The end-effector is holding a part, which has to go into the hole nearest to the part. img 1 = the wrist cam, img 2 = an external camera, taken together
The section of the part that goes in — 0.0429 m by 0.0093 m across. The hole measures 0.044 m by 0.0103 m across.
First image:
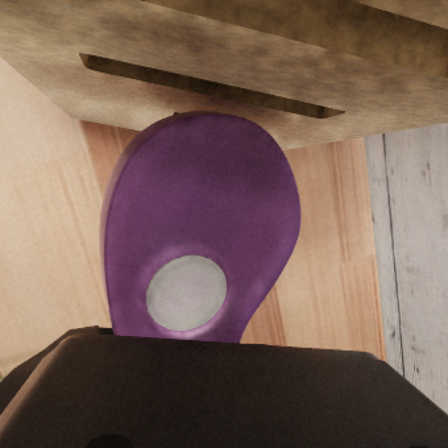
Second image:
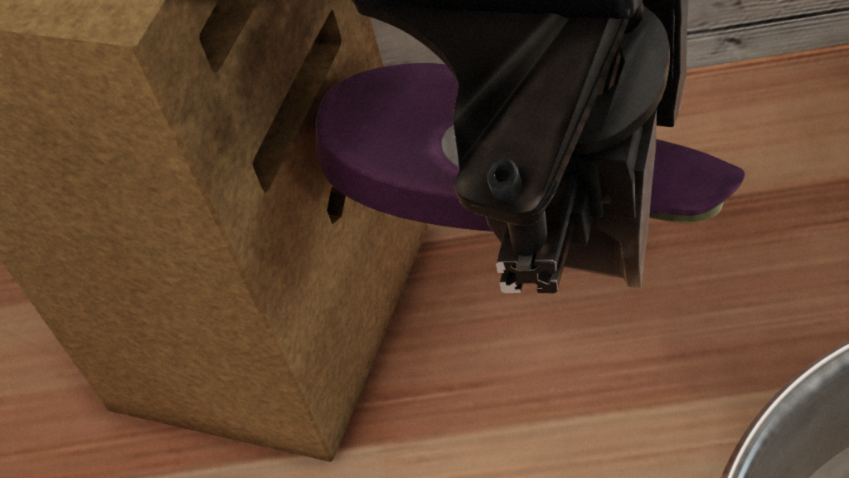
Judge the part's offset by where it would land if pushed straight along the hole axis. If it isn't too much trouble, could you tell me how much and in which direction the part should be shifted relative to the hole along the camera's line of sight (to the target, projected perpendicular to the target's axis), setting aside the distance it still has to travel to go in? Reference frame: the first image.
7.2 mm toward the camera
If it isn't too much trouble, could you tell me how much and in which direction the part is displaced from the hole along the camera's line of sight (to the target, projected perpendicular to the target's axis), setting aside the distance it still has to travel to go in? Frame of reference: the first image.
7.2 mm away from the camera
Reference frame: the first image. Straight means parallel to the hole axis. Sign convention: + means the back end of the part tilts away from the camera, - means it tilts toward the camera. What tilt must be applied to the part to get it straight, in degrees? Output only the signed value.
-10.5
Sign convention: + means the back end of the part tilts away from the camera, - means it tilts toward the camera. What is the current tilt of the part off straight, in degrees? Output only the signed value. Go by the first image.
+10.5
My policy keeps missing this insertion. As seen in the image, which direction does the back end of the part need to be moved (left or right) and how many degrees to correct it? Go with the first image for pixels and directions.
Left, 3.2 degrees
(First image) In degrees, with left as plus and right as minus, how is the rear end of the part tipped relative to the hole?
-3.2°
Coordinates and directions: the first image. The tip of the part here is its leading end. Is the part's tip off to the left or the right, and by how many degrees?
The left, 3.2°
